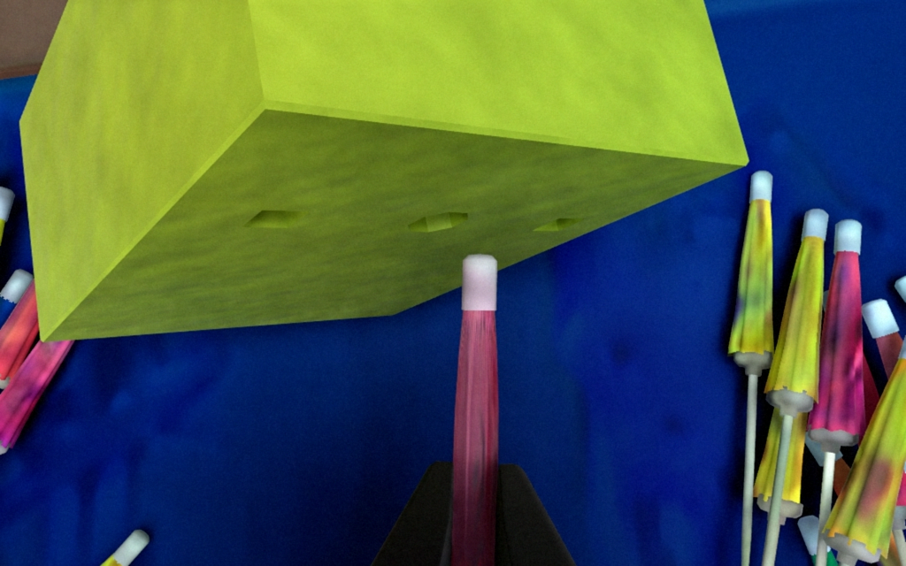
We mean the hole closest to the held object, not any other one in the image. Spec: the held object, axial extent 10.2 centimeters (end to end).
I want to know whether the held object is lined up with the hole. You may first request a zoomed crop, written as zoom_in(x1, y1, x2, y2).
zoom_in(390, 120, 740, 470)
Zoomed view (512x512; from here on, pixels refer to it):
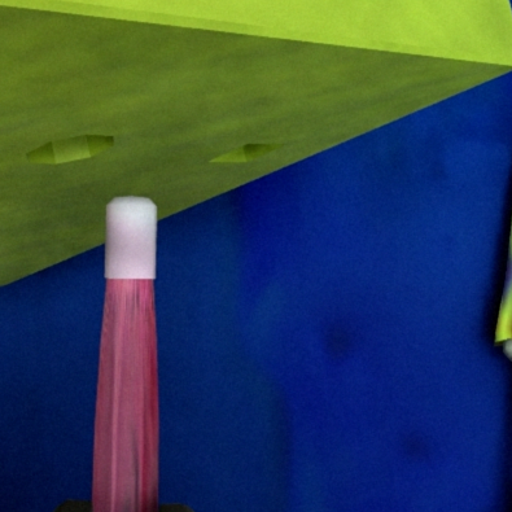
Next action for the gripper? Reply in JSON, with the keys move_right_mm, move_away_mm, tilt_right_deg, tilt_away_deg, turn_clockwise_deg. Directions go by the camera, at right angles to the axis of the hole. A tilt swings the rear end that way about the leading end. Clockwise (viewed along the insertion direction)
{"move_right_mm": -5.2, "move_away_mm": 2.1, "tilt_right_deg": 13, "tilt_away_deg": -10, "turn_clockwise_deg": 0}
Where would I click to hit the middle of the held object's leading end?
[131, 196]
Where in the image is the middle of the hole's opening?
[70, 149]
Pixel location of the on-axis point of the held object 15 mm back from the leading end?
[128, 344]
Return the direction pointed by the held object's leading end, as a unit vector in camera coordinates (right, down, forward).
[0.02, -1.00, 0.01]
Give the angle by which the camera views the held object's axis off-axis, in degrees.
87
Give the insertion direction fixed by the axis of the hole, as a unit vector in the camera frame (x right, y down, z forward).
[-0.19, -0.96, 0.18]
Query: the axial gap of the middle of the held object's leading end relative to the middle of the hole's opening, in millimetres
7
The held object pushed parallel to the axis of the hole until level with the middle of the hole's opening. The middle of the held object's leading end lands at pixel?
[118, 134]
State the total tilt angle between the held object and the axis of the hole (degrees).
16
